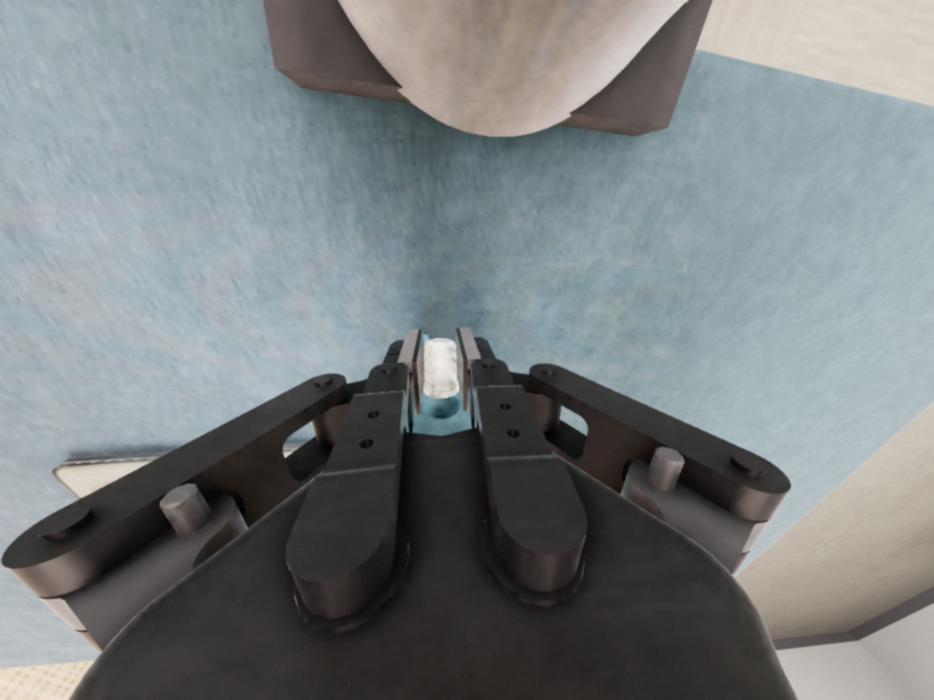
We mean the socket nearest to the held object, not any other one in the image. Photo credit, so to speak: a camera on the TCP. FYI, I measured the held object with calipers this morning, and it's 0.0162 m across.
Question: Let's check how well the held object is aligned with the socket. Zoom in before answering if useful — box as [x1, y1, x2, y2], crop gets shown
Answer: [360, 310, 490, 440]
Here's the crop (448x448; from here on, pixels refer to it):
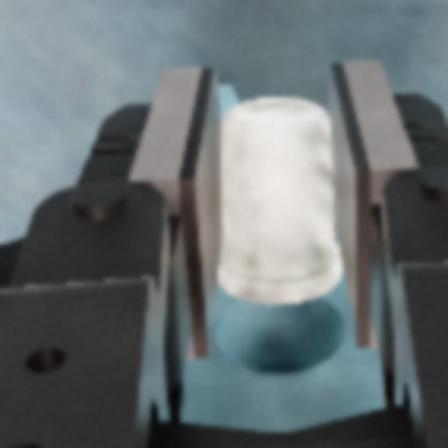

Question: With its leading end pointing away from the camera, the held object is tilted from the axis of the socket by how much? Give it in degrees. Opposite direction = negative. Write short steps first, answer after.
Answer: If it were straight, the held object would be seen about 53° from end-on
It's seen about 63° from end-on
Its rear end leans 63 - 53 = 10° away from the camera, so its leading end points toward the camera
So: -10
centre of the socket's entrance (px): (281, 329)
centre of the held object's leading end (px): (280, 275)
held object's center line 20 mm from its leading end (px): (276, 134)
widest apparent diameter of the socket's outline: 130 px
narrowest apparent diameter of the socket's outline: 85 px
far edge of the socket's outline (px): (280, 289)
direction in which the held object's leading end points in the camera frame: [-0.01, 0.94, 0.33]

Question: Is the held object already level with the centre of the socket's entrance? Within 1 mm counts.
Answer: no
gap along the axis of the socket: 9.0 mm
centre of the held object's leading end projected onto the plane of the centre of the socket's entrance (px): (281, 328)
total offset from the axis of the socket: 0.2 mm
